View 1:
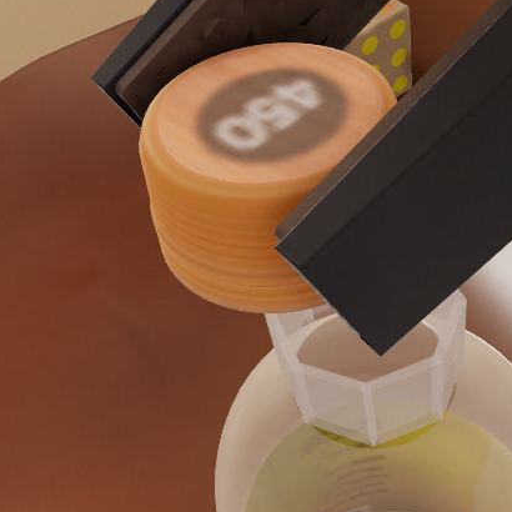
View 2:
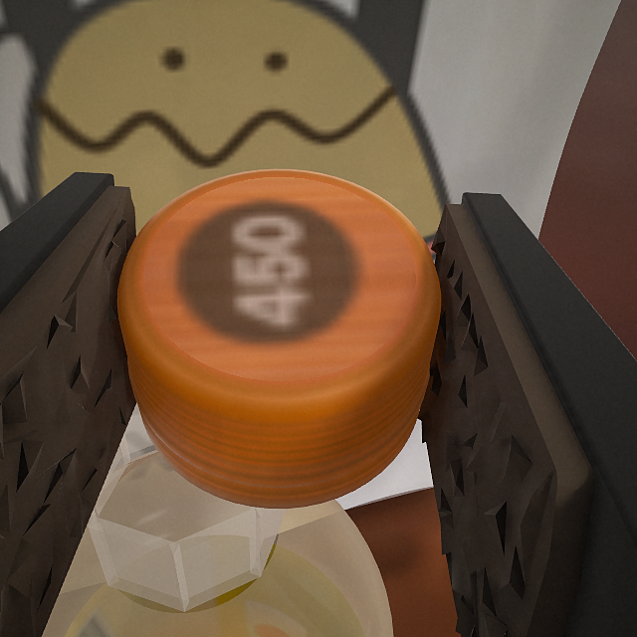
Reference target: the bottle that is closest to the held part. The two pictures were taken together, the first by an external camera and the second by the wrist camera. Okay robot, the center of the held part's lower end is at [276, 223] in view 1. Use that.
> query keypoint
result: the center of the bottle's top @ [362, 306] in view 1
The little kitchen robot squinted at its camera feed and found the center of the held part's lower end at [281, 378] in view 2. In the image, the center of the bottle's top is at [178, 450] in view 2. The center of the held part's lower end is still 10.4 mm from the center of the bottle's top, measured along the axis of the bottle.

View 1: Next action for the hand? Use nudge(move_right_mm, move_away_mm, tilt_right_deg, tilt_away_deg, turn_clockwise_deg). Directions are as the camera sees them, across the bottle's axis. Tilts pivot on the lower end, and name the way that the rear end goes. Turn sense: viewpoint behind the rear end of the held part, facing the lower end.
nudge(9.1, -8.5, -5, -2, 0)
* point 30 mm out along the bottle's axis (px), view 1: [341, 141]
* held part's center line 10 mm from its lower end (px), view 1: [270, 166]
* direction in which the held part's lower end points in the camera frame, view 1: [0.17, 0.65, 0.74]
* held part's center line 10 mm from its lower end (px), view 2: [280, 325]
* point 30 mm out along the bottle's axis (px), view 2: [151, 266]
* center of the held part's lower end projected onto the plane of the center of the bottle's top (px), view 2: [279, 432]
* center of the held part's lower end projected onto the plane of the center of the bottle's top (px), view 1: [288, 271]
